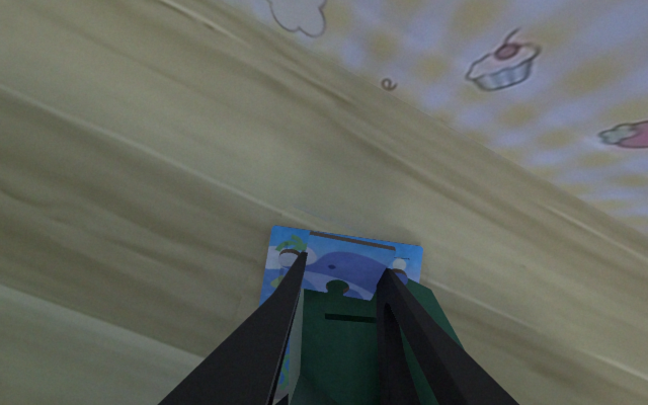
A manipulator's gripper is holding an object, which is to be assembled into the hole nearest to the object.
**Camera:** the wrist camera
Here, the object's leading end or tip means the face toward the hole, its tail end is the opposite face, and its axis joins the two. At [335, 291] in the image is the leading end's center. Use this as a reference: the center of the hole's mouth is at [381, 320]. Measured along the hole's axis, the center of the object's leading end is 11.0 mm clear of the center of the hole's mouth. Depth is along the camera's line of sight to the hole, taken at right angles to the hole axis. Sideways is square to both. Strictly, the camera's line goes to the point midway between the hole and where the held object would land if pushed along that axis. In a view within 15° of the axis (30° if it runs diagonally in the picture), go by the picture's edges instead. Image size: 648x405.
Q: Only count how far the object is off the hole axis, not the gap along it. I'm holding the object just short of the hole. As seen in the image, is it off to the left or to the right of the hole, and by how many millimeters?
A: To the left, 29 mm
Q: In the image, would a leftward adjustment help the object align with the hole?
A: No
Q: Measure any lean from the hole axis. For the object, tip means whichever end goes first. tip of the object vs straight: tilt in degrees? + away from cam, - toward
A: +4°
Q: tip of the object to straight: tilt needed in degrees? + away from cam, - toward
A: -4°
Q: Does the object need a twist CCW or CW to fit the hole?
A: It needs a 6° twist CCW.
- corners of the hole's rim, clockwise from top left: [324, 313], [433, 322], [435, 328], [325, 319]
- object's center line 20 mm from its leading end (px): [343, 268]
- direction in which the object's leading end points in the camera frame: [-0.18, 0.81, 0.55]
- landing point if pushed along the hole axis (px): [330, 304]
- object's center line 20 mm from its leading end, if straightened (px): [344, 266]
